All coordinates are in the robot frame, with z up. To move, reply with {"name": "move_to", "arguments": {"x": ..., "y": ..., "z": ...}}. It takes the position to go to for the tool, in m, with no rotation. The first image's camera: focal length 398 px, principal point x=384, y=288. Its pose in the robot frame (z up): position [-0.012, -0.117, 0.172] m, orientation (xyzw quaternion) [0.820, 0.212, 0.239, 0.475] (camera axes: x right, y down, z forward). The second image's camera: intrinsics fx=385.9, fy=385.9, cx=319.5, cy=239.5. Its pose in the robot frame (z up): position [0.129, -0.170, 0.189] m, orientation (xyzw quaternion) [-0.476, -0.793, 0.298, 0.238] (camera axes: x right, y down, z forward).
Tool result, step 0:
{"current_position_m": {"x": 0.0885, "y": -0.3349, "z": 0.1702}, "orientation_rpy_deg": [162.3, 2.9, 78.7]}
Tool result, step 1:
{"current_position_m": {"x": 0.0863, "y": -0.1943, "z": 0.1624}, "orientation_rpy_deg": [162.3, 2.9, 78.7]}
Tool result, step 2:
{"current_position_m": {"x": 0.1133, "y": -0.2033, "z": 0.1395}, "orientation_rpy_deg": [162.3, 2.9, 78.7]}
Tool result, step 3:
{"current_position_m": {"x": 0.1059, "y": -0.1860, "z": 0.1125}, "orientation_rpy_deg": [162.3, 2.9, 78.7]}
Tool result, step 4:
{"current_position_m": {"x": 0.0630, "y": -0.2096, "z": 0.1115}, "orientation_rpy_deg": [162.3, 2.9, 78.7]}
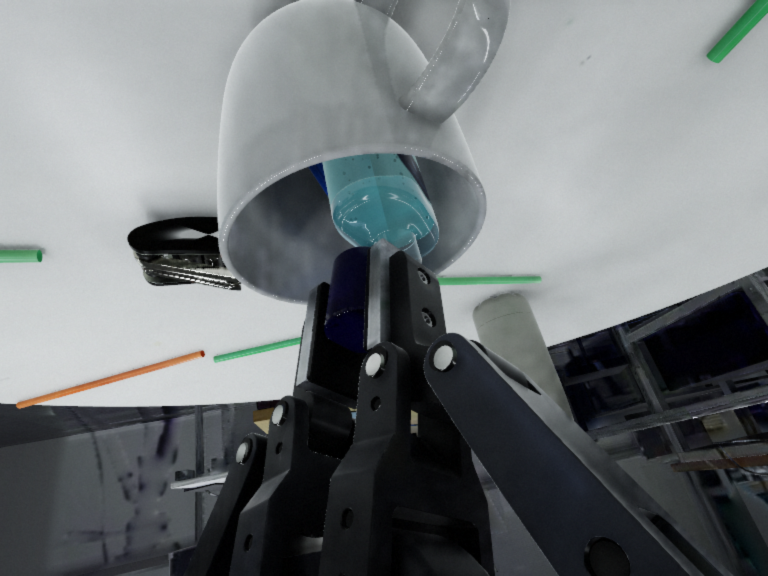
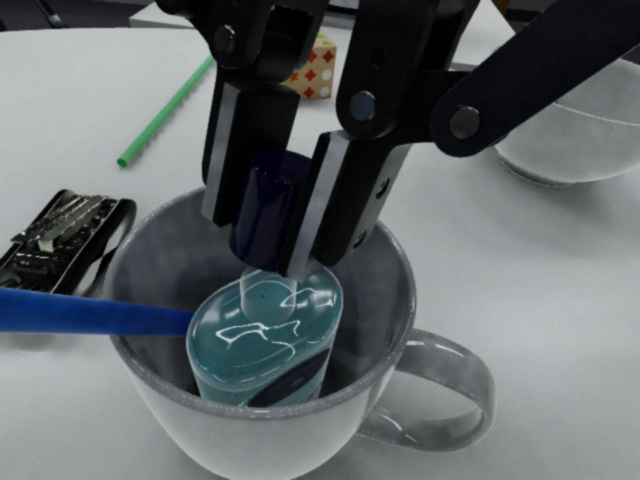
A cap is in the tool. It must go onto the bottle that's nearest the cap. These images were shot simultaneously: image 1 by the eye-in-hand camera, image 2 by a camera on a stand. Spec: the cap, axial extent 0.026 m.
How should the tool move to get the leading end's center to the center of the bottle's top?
{"name": "move_to", "arguments": {"x": 0.0732, "y": -0.2033, "z": 0.1020}}
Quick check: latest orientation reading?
[162.3, 2.9, 78.7]
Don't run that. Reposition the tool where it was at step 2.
{"name": "move_to", "arguments": {"x": 0.1133, "y": -0.2033, "z": 0.1395}}
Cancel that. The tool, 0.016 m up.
{"name": "move_to", "arguments": {"x": 0.0630, "y": -0.2096, "z": 0.1275}}
